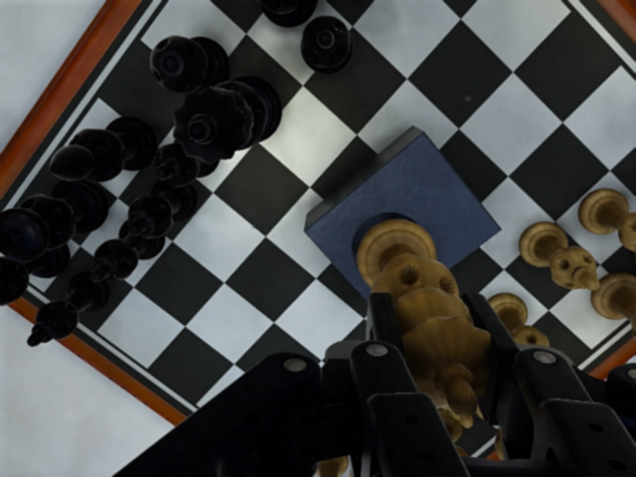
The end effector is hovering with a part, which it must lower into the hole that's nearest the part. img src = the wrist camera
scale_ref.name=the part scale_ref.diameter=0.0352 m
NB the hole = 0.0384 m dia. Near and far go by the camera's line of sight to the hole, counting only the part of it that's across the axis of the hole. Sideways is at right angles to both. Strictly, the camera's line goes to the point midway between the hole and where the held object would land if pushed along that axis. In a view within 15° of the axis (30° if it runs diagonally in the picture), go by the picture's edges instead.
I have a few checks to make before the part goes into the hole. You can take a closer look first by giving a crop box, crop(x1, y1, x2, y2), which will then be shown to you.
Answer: crop(270, 110, 550, 390)
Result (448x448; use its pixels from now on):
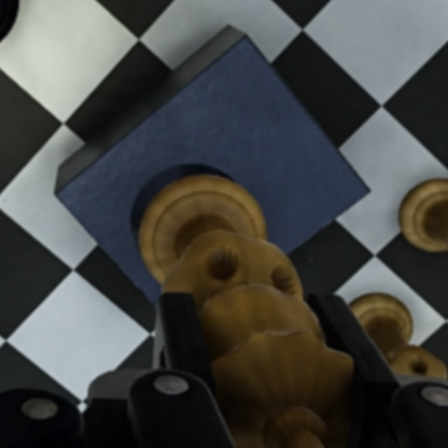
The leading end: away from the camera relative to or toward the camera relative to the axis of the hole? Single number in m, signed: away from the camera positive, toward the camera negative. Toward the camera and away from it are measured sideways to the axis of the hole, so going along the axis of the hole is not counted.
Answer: -0.007
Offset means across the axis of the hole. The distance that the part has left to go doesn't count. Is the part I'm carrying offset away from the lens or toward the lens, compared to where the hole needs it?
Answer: It's offset toward the lens.
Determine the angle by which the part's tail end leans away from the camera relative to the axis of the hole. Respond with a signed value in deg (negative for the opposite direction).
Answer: -1
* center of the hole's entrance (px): x=190, y=221
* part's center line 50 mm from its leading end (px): x=227, y=300
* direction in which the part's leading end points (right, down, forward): [0.03, -0.26, 0.96]
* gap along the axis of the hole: 0.033 m
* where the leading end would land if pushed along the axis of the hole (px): x=188, y=201
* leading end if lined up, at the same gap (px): x=202, y=257
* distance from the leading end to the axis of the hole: 0.007 m
